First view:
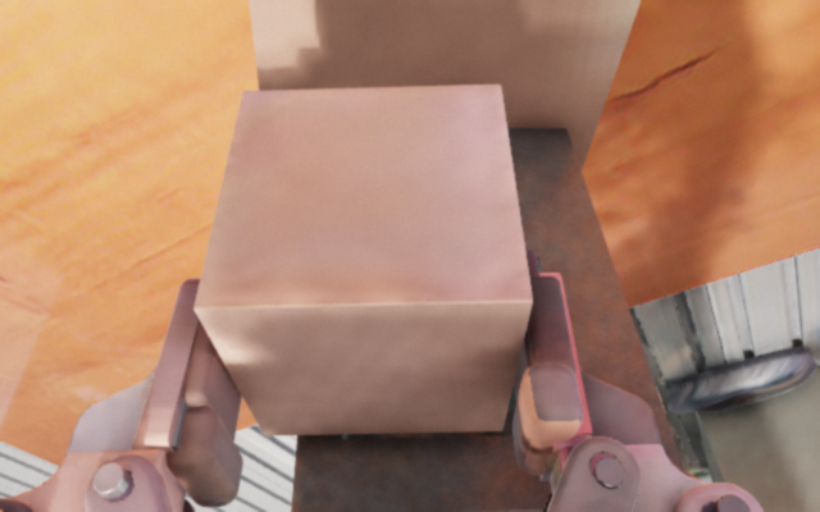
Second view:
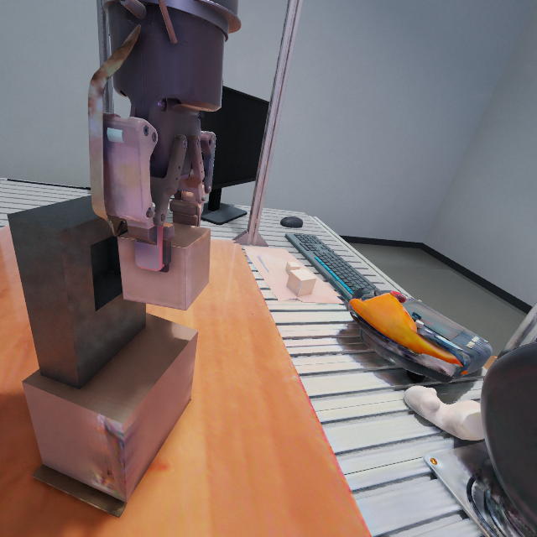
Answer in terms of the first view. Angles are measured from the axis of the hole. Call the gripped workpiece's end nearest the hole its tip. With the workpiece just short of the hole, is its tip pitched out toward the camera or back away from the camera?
Back away from the camera
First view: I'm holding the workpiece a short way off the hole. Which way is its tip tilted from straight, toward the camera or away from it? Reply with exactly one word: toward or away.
away
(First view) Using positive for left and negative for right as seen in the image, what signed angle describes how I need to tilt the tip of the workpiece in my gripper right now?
3°
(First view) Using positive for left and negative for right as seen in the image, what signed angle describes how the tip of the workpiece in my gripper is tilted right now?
-3°
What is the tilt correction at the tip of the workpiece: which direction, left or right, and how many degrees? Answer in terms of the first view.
Left, 3°
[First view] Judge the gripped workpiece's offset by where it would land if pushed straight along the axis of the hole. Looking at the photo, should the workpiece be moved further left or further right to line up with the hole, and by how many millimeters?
Further right, 19.0 mm
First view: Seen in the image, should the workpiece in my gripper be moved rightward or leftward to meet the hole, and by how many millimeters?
Rightward, 19.0 mm
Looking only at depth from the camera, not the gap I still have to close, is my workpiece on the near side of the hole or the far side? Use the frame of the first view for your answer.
It's on the near side.
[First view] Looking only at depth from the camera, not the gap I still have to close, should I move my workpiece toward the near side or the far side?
Toward the far side.
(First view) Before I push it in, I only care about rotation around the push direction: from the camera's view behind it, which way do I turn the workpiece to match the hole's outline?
Counterclockwise
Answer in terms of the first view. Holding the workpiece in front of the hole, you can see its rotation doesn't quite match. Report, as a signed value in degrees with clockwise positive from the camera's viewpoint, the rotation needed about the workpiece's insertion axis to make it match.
-2 degrees
